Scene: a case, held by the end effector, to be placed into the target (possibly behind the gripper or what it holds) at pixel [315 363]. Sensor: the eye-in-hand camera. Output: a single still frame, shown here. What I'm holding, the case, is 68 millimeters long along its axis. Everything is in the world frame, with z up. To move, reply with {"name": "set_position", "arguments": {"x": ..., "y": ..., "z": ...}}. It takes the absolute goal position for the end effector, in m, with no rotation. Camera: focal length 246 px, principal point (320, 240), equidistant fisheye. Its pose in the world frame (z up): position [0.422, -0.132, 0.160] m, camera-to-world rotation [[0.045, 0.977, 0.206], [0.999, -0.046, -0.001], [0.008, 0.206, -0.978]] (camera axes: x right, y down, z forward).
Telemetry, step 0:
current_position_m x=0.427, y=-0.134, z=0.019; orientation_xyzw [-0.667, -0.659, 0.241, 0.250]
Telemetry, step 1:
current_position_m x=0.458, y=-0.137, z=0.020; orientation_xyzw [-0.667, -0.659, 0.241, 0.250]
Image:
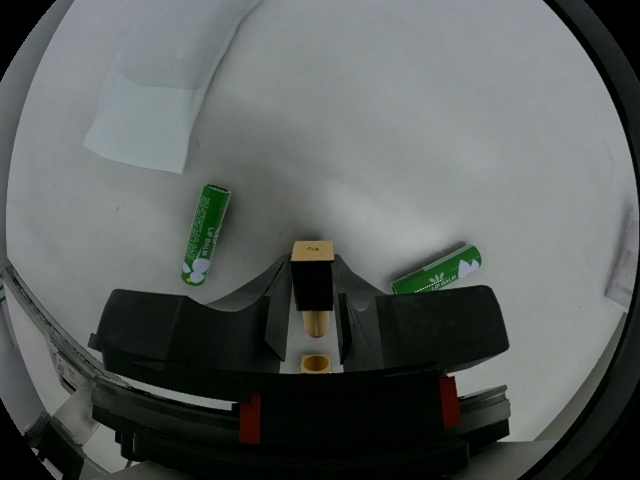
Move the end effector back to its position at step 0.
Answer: {"name": "set_position", "arguments": {"x": 0.427, "y": -0.134, "z": 0.019}}
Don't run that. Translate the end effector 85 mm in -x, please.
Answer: {"name": "set_position", "arguments": {"x": 0.373, "y": -0.137, "z": 0.020}}
